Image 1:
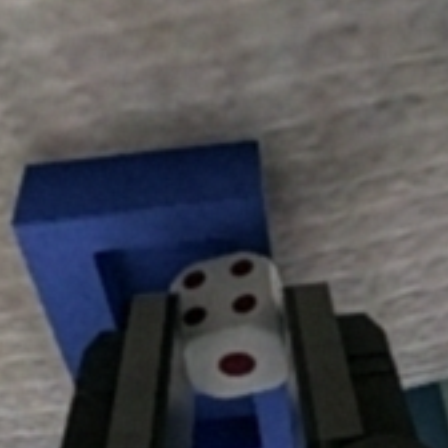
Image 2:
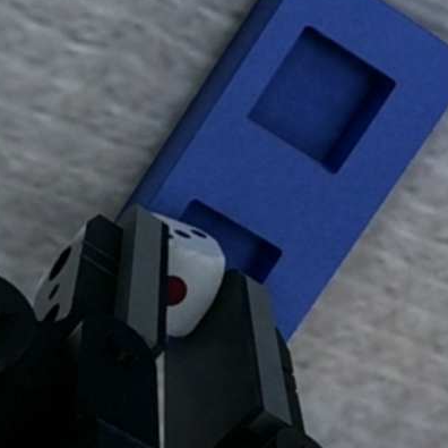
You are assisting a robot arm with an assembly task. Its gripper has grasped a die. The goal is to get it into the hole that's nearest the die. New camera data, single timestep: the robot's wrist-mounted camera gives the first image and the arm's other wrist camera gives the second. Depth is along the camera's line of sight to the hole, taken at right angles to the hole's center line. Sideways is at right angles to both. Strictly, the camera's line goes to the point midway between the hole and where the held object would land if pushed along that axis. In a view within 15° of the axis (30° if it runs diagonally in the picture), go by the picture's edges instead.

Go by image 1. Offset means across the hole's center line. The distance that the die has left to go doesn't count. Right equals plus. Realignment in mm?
-10.3 mm
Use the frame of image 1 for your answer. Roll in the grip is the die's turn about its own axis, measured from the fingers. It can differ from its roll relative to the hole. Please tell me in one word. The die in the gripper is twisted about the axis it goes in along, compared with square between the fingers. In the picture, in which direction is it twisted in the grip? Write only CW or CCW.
CCW
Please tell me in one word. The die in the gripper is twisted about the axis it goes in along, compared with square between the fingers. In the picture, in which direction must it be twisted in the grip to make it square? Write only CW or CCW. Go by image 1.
CW
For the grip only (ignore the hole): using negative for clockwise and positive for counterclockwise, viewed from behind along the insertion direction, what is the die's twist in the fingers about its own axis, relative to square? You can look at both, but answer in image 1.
13°
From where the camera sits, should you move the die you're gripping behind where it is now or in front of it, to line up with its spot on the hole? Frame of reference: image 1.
Behind
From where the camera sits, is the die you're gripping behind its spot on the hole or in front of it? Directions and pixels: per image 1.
In front
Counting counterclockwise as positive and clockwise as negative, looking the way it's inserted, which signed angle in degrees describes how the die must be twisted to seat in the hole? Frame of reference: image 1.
-10°
